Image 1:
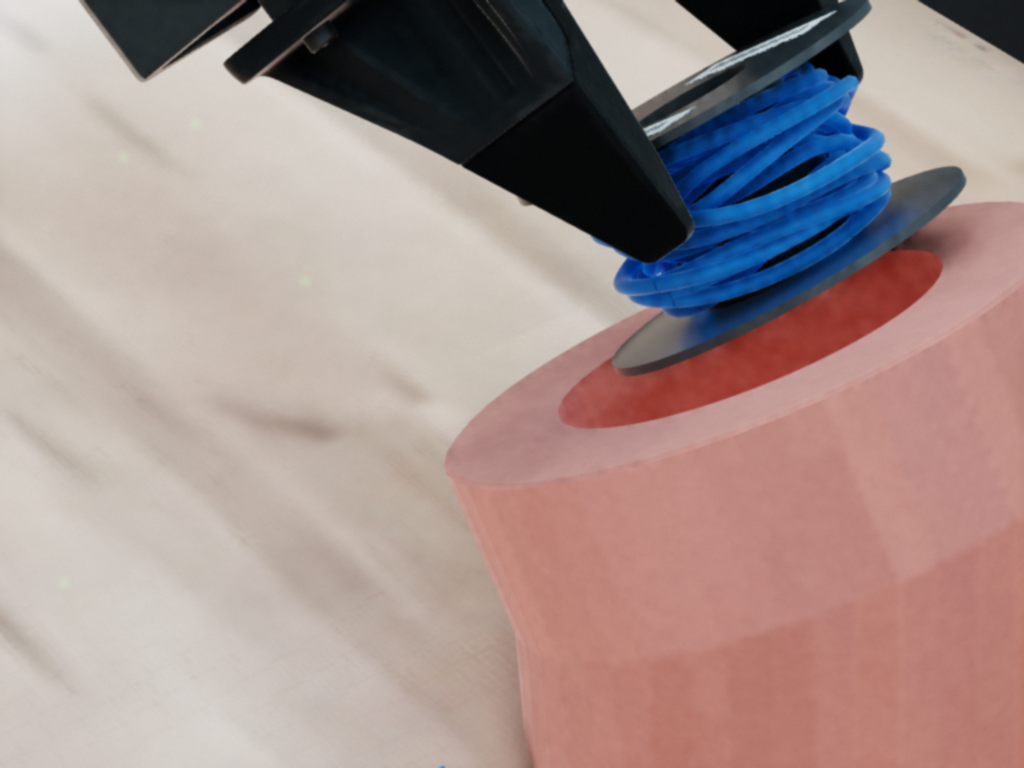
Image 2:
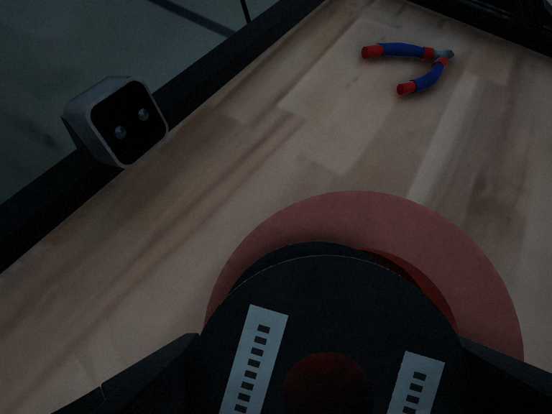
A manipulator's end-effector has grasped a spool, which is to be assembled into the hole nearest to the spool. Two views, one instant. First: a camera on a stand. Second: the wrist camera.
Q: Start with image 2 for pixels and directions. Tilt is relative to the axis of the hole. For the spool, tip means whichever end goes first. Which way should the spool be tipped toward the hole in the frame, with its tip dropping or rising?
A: dropping
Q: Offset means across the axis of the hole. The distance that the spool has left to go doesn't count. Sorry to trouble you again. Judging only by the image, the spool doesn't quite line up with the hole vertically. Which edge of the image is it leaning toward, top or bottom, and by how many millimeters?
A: Top, 3 mm
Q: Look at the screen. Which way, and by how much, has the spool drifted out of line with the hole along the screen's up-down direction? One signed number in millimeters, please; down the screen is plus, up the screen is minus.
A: -3 mm
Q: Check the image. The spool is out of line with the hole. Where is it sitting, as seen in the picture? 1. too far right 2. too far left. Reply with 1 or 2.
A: 2
